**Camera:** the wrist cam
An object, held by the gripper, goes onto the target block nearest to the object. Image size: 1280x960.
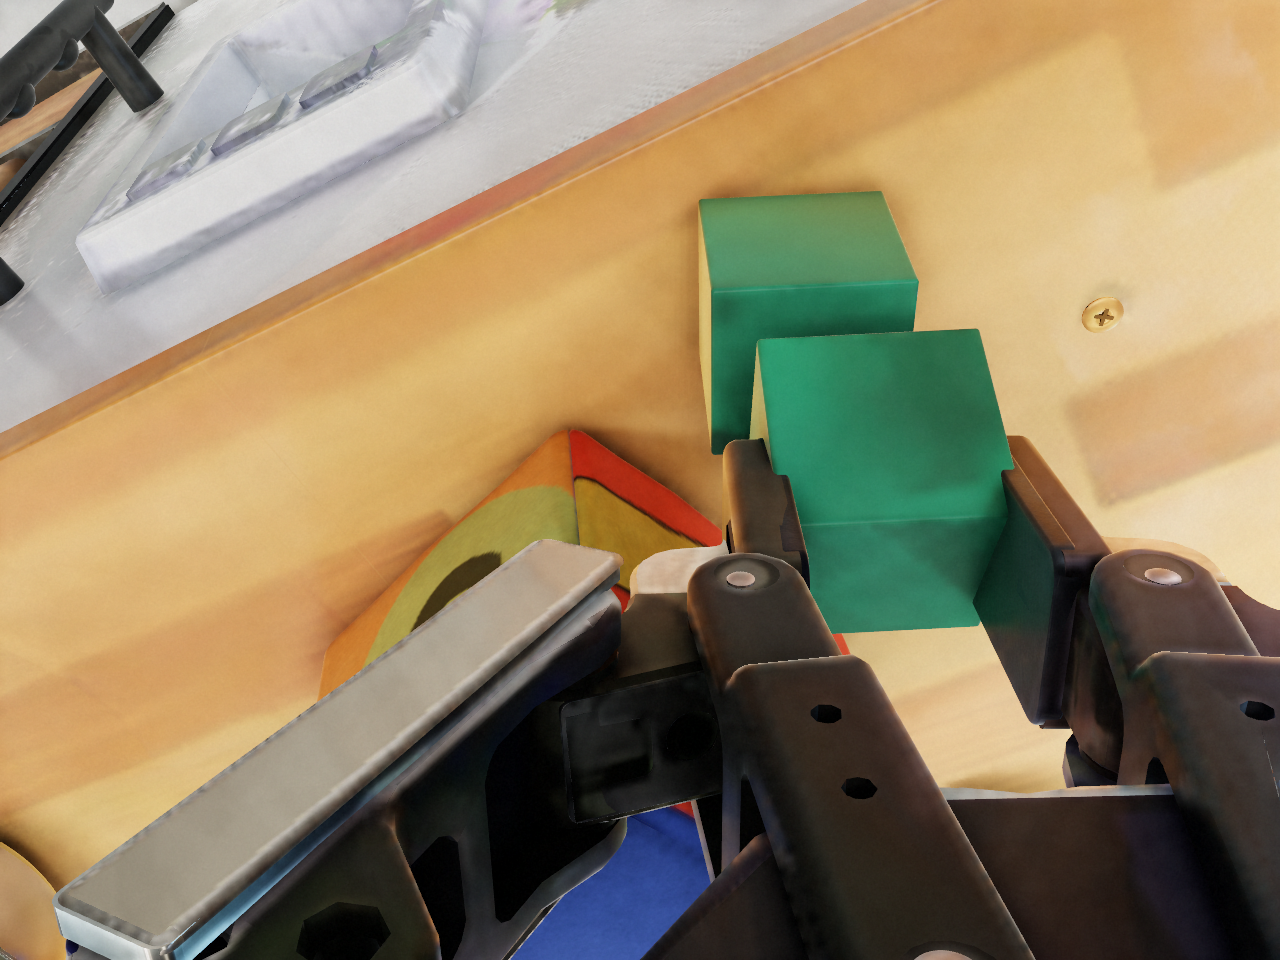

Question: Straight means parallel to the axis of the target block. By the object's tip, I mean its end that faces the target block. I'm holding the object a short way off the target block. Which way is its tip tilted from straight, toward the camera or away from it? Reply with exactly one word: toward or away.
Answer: toward
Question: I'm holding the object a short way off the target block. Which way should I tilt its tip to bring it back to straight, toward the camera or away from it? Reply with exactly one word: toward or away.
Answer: away
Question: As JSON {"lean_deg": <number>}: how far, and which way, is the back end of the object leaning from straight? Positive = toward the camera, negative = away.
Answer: {"lean_deg": -17.7}
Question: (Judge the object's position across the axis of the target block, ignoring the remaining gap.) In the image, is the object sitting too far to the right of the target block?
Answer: Yes
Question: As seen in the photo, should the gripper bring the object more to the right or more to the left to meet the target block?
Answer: It should bring it more to the left.
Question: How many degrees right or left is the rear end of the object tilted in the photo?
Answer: 4.5° left.
